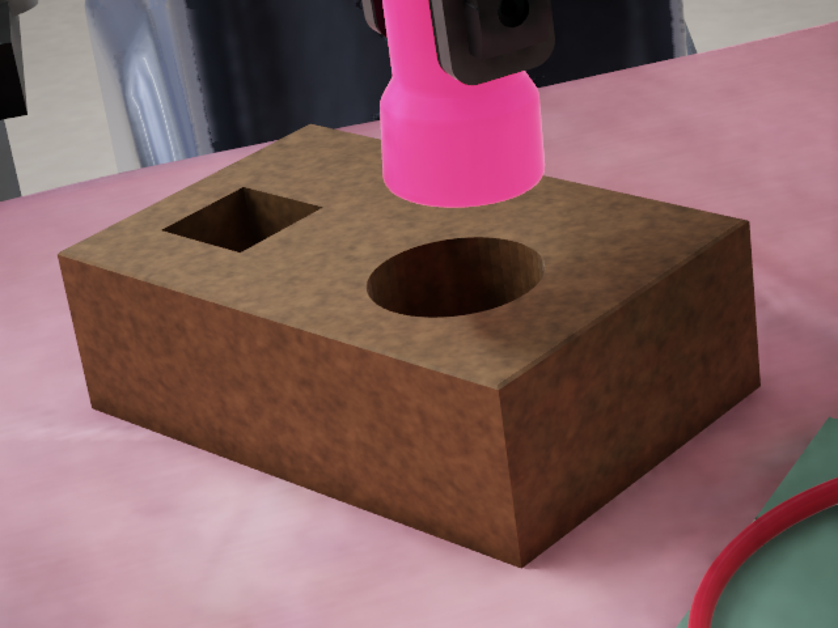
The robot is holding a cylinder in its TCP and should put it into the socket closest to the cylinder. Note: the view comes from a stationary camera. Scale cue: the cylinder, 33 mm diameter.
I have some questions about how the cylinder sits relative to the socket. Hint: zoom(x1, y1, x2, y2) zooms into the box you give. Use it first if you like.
zoom(260, 40, 760, 540)
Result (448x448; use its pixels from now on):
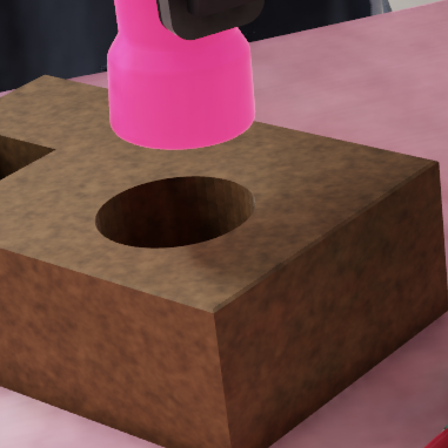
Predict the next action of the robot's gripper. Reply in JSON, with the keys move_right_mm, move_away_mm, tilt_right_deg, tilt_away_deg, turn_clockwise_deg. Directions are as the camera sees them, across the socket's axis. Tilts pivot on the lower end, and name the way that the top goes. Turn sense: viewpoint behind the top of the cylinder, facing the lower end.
{"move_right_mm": -4.5, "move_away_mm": 14.9, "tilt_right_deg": -4, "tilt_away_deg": -2, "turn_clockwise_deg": 0}
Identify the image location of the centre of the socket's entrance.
(174, 211)
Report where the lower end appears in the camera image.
(183, 125)
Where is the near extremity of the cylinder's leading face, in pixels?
(187, 152)
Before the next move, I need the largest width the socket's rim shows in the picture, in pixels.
162 px
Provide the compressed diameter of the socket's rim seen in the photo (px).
69 px
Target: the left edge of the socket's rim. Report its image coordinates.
(94, 221)
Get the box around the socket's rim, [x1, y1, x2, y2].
[94, 176, 255, 248]
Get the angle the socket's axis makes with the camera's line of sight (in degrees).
65 degrees
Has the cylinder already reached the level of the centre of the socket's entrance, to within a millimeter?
no
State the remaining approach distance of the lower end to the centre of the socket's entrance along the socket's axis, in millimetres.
28.1 mm
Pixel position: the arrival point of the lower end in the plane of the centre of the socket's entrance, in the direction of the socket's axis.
(197, 235)
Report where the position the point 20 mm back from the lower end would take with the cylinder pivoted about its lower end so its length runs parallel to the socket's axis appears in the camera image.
(172, 43)
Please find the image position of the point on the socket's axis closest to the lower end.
(160, 103)
